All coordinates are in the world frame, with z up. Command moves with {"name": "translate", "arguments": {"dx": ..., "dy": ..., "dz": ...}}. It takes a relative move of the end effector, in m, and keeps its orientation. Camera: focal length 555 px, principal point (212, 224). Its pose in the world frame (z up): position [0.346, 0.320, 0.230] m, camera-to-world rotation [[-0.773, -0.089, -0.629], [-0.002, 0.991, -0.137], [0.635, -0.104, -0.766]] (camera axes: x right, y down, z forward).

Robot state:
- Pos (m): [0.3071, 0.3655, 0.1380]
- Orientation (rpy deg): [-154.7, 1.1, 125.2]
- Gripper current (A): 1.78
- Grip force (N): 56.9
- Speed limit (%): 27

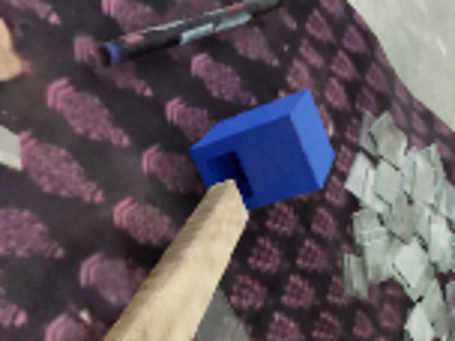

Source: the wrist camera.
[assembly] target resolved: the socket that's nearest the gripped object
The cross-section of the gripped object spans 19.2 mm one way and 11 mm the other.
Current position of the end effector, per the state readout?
[0.3071, 0.3655, 0.1380]

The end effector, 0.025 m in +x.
{"name": "translate", "arguments": {"dx": 0.0250, "dy": 0.0000, "dz": 0.0000}}
